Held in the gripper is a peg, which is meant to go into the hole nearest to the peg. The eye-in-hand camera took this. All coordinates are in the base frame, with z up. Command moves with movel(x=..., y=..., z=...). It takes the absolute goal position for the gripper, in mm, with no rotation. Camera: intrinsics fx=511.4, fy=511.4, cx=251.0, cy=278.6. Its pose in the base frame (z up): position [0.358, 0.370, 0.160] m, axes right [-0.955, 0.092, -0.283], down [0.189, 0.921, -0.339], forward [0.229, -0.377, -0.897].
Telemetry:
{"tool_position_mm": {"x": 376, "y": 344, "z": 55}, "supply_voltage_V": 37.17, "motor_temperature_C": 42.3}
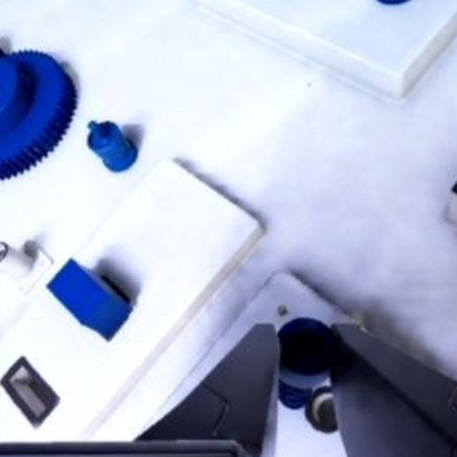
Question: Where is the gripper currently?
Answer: {"x": 376, "y": 344, "z": 55}

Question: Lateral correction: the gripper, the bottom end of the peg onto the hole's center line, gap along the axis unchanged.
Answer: movel(x=371, y=346, z=55)

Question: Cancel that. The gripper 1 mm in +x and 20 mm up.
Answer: movel(x=377, y=344, z=75)

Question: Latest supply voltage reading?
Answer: 37.17 V
